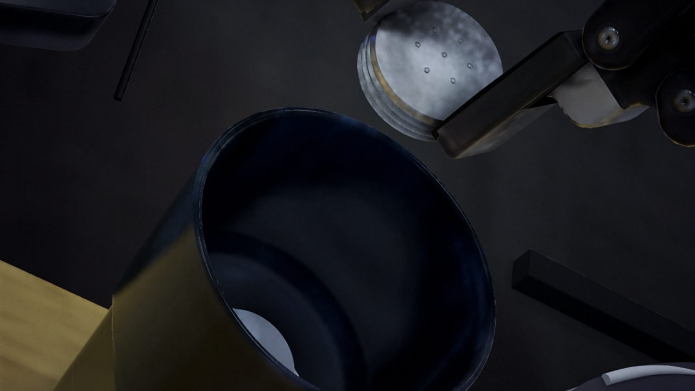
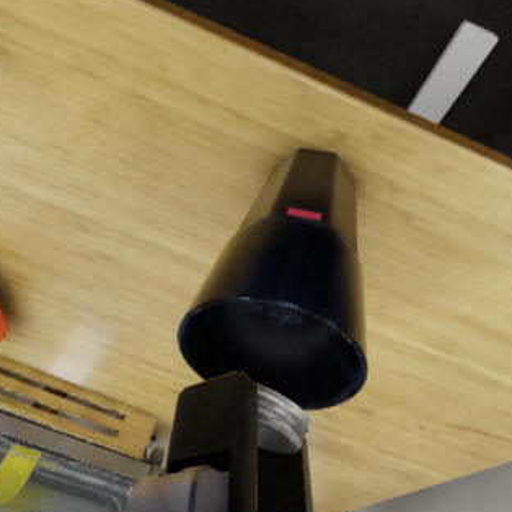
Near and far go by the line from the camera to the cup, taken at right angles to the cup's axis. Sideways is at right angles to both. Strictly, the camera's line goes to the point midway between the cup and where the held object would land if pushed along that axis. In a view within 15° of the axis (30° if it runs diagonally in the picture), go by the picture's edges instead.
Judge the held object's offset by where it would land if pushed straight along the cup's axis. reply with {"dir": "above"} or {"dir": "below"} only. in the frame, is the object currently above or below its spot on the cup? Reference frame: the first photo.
{"dir": "above"}
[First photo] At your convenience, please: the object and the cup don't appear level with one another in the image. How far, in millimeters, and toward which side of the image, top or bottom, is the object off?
Toward the top, 16.4 mm
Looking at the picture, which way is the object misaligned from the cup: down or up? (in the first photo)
Up
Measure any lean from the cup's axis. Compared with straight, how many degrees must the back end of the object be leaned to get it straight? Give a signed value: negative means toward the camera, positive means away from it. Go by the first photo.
+13°
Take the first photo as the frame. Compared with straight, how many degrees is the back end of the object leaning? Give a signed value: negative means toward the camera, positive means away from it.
-13°
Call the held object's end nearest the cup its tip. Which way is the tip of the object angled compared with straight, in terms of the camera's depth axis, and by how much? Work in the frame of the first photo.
Away from the camera, 13°
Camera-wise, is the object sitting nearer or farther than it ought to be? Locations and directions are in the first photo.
farther
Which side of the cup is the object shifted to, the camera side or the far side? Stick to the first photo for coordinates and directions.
The far side, 21.4 mm.
